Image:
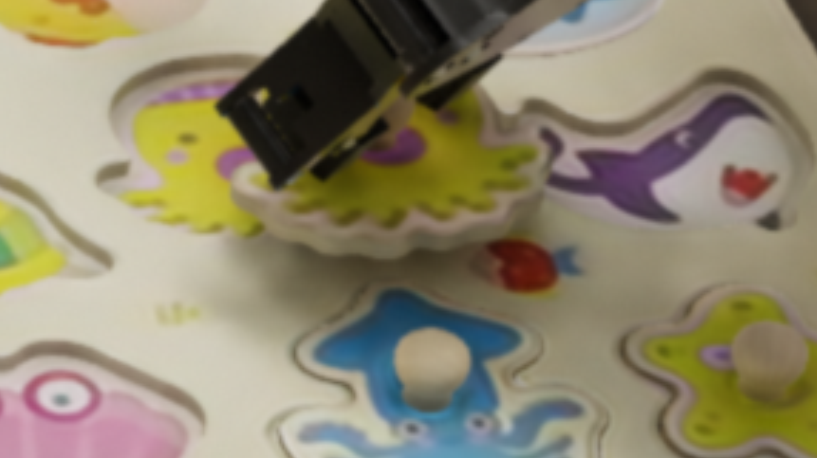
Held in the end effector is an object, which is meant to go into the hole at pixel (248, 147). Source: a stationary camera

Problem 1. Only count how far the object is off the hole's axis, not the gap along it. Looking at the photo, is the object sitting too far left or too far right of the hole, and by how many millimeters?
Too far right, 25 mm
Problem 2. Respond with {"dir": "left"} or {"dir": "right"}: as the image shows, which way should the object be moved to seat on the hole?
{"dir": "left"}
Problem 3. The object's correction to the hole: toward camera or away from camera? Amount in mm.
Away from camera, 17 mm.
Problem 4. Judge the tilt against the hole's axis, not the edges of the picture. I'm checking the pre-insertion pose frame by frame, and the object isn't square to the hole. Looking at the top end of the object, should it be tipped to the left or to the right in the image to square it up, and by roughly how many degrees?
To the left, about 2°
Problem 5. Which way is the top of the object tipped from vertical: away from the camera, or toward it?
toward
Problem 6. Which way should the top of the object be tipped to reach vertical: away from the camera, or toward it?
away
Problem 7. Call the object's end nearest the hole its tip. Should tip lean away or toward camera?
toward
